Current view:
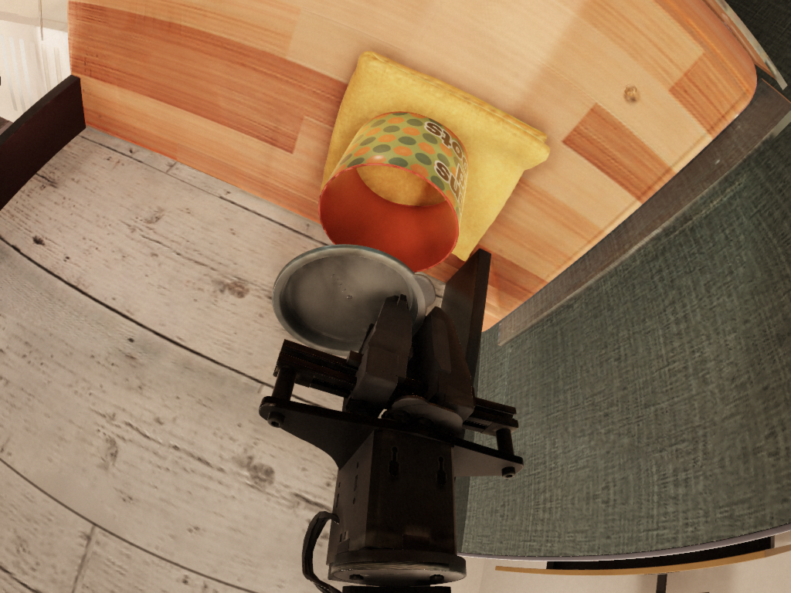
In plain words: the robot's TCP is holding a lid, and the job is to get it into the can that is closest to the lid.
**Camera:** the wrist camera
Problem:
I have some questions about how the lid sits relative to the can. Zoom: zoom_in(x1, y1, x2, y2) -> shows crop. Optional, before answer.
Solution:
zoom_in(220, 120, 470, 370)
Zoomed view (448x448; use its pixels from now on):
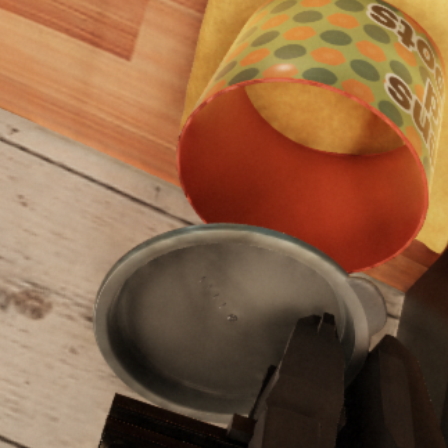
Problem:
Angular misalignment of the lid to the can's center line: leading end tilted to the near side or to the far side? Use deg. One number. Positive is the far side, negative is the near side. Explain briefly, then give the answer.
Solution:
Leading end at (232, 320)
10 mm back along its center line: (229, 351)
If it were straight, that would be at (220, 354)
The difference has a component of 4.5 px to the near side
At about 2.24 px/mm, that's 4.5 / 2.24 = 2.0 mm
Its back end leans asin(2.0 / 10) = 12° that way, so its leading end points to the far side
Answer: 12
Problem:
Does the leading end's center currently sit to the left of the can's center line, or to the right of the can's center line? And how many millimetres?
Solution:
4.0 mm left
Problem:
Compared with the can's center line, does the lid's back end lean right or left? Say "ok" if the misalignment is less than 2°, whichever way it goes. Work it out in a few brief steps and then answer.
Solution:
Leading end at (232, 320)
10 mm back along its center line: (229, 351)
If it were straight, that would be at (220, 354)
The difference has a component of 7.8 px right
At about 4.29 px/mm, that's 7.8 / 4.29 = 1.8 mm
Its back end leans asin(1.8 / 10) = 10° that way, so its leading end points left
Answer: Right
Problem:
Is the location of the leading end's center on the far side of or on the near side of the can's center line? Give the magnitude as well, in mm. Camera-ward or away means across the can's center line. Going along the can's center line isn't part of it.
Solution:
21.6 mm to the far side
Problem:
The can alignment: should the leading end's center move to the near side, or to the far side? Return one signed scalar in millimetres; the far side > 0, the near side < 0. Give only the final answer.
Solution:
-21.6
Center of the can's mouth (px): (298, 188)
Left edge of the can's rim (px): (180, 146)
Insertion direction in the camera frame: [0.22, -0.77, 0.60]
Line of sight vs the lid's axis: 45°
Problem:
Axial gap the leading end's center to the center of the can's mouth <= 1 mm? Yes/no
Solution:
No
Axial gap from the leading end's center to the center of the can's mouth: 28.7 mm
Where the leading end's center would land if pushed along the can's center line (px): (263, 237)
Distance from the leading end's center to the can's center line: 22.0 mm
